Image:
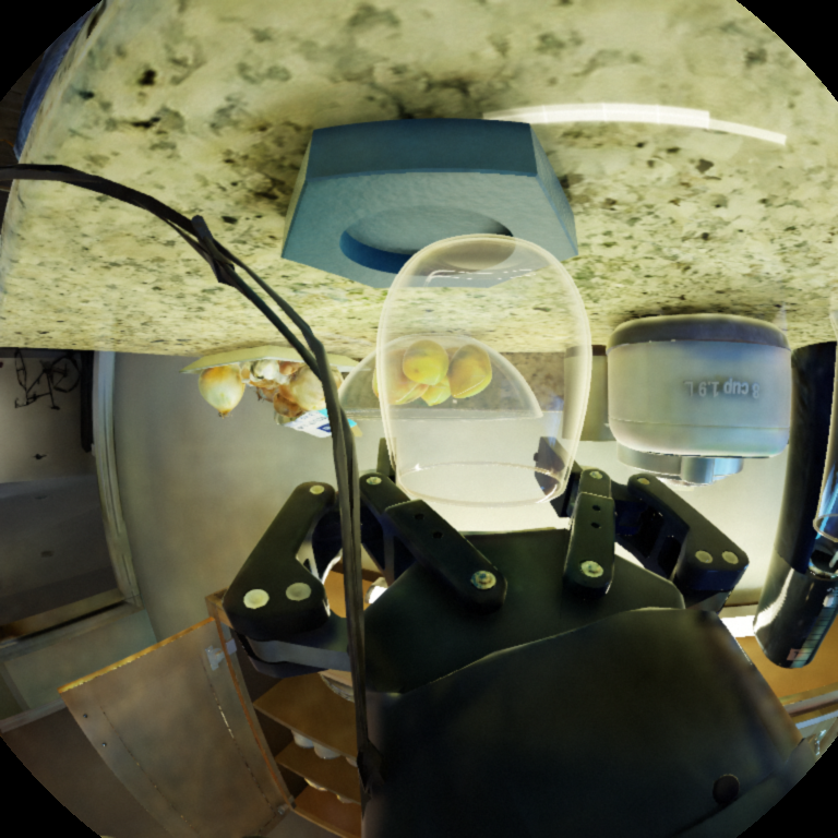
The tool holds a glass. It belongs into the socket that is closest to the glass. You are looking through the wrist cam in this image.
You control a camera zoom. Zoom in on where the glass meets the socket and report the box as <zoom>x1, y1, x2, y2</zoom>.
<zoom>190, 140, 710, 660</zoom>
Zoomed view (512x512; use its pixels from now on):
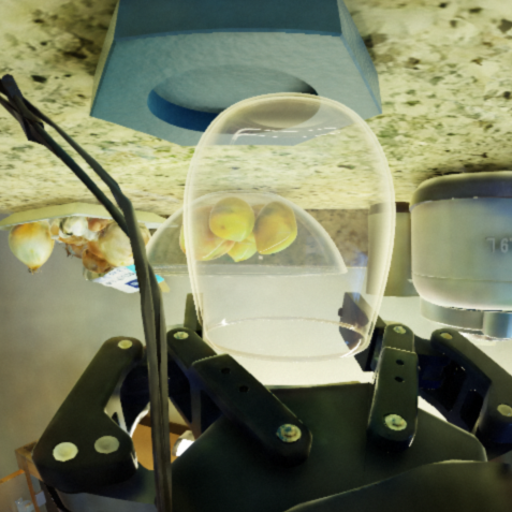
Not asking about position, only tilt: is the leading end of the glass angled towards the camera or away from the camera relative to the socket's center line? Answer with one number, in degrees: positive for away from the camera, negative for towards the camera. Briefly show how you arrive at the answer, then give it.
If it were straight, the glass would be seen about 67° from end-on
It's seen about 69° from end-on
Its rear end leans 69 - 67 = 2° away from the camera, so its leading end points towards the camera
So: -2
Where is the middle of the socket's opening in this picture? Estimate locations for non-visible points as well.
(233,106)
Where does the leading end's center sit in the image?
(288,113)
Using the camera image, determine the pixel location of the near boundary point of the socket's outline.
(224,64)
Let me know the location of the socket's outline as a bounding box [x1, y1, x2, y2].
[147, 64, 320, 134]
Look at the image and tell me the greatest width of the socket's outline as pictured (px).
174
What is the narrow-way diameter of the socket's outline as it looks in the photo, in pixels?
69
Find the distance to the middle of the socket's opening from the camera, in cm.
15.1 cm
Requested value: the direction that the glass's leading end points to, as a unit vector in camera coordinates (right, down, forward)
[0.01, -1.00, -0.09]
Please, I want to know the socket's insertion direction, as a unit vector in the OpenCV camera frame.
[0.01, -1.00, -0.06]
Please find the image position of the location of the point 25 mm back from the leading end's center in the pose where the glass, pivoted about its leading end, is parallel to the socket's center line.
(290,171)
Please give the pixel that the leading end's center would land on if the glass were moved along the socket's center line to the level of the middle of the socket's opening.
(288,107)
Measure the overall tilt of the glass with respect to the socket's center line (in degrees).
2
